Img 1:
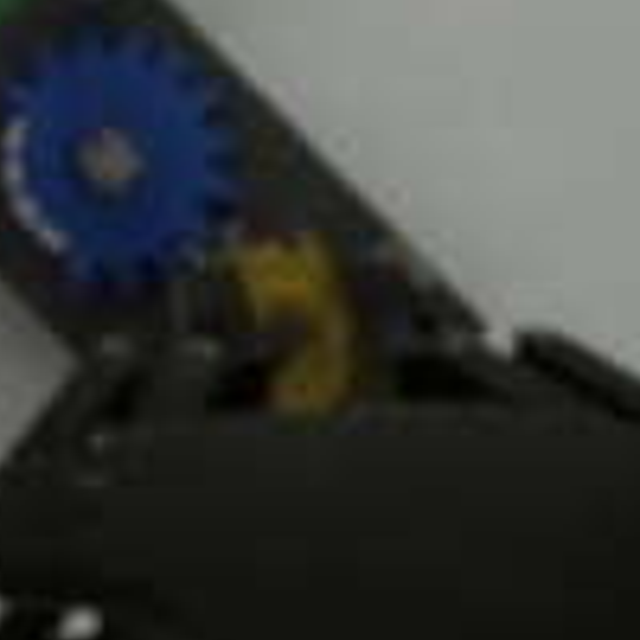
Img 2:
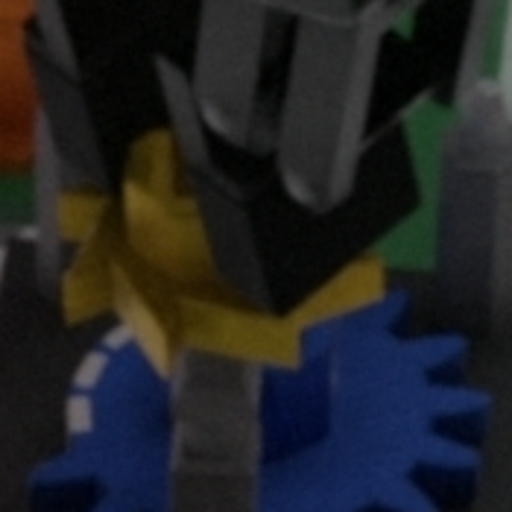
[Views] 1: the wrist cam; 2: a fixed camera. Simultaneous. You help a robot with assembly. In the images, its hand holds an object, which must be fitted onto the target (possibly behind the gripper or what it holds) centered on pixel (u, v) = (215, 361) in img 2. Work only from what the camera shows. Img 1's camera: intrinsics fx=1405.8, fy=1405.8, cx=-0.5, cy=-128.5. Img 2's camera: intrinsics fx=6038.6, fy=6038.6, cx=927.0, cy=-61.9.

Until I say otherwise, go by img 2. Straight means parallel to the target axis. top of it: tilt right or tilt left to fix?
right

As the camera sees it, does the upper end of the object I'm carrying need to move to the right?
Yes

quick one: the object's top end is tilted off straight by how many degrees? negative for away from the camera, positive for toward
+2.1°

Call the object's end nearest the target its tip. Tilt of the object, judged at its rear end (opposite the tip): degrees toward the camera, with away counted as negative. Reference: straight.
2.1°
